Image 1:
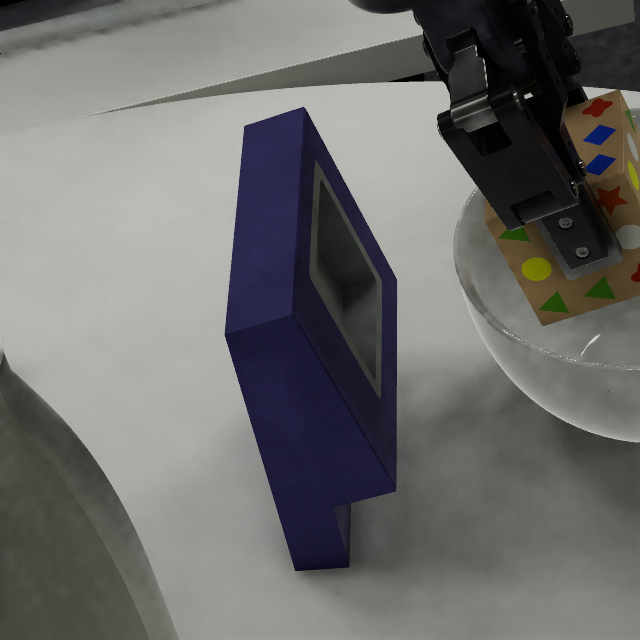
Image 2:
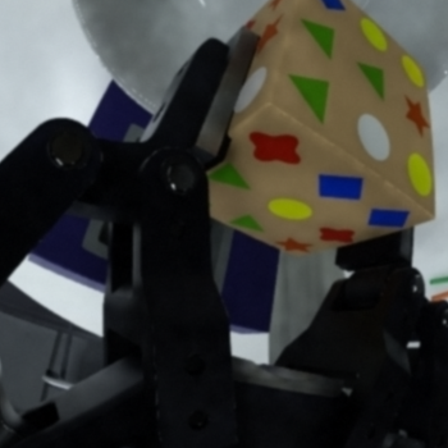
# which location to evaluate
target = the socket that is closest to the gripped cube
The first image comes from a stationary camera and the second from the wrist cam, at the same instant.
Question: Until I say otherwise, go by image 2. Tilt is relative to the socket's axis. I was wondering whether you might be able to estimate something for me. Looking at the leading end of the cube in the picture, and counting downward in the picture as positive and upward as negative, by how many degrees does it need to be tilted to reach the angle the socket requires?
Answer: +3°

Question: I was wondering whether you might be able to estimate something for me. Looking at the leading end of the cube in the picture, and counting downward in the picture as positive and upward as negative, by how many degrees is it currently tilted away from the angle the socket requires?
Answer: -3°

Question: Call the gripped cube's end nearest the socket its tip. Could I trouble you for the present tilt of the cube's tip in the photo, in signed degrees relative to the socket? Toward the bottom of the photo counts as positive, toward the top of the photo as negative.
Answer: -3°

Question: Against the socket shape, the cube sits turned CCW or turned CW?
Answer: CW
